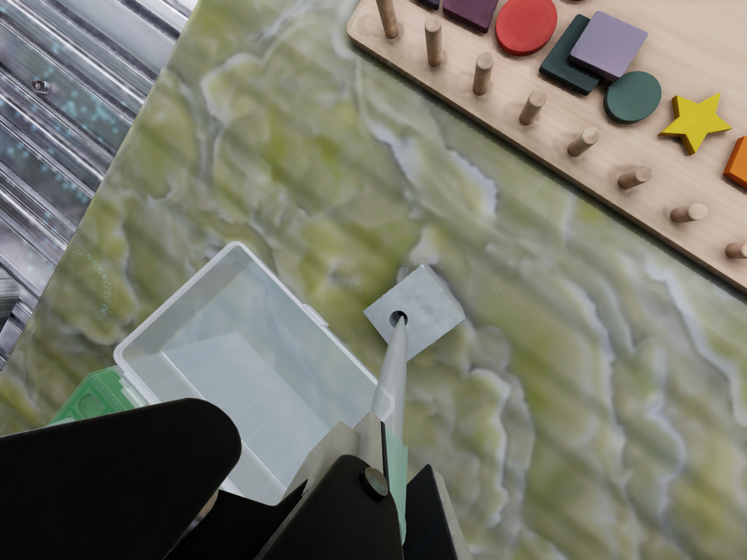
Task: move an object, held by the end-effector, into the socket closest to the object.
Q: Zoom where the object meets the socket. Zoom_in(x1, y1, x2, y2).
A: zoom_in(370, 260, 470, 360)
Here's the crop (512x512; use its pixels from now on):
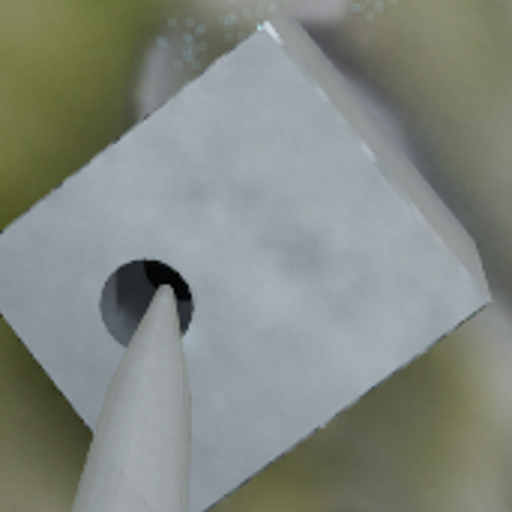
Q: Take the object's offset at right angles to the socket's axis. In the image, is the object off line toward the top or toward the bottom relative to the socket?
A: Toward the top
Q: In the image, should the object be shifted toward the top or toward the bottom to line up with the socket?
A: Toward the bottom
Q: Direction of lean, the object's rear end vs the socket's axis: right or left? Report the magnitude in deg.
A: right, 5°
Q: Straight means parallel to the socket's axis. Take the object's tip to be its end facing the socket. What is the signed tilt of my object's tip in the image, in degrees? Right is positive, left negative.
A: -5°
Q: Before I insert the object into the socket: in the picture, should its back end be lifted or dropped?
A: Lifted
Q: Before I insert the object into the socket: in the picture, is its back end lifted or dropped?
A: Dropped
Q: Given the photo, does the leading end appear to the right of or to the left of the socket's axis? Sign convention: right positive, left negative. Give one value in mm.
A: 3.0
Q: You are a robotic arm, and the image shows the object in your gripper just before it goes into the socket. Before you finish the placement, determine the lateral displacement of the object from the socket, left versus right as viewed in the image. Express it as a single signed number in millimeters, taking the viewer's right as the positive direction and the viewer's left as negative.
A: +3.0 mm
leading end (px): (165,292)
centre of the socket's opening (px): (146,306)
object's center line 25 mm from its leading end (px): (155,360)
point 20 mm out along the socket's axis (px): (122,335)
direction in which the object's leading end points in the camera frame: [0.12, -0.19, 0.97]
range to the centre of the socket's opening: 22.8 cm
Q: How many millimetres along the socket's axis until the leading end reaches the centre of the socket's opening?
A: Hard to tell from nearly end-on: probably 1 to 25 mm. A side view would help.
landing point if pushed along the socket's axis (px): (171,285)
